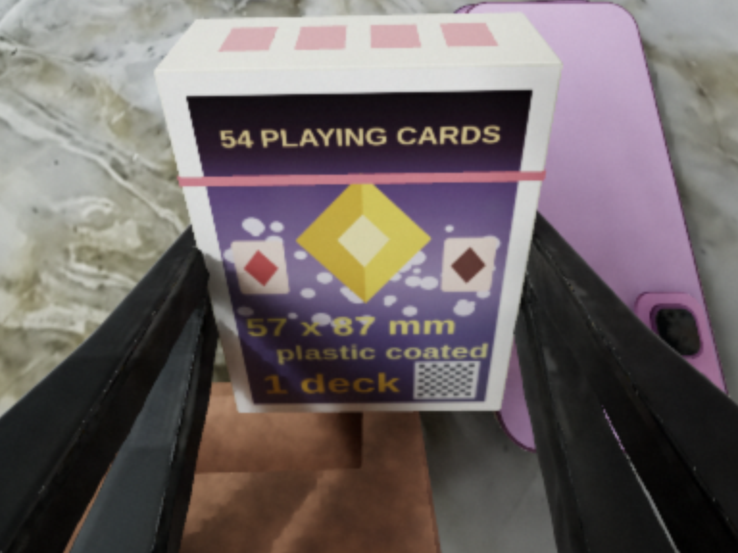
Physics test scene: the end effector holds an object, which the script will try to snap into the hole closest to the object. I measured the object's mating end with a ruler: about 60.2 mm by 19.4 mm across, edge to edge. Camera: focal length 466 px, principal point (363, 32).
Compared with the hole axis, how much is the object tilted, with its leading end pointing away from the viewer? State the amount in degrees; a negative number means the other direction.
30

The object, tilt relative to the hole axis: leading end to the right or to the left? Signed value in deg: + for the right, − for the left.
4

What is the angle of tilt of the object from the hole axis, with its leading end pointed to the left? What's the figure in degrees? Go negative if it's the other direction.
-4

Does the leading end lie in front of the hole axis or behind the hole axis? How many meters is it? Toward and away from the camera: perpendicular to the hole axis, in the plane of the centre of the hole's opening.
In front, 0.005 m
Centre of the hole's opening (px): (228, 430)
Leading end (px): (368, 367)
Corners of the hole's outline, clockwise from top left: (120, 399), (362, 392), (362, 468), (61, 477)
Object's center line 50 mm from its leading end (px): (363, 218)
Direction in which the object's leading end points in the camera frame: [0.02, 0.91, 0.42]
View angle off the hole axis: 56°
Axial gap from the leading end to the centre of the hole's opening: 0.014 m
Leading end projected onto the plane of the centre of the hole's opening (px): (370, 426)
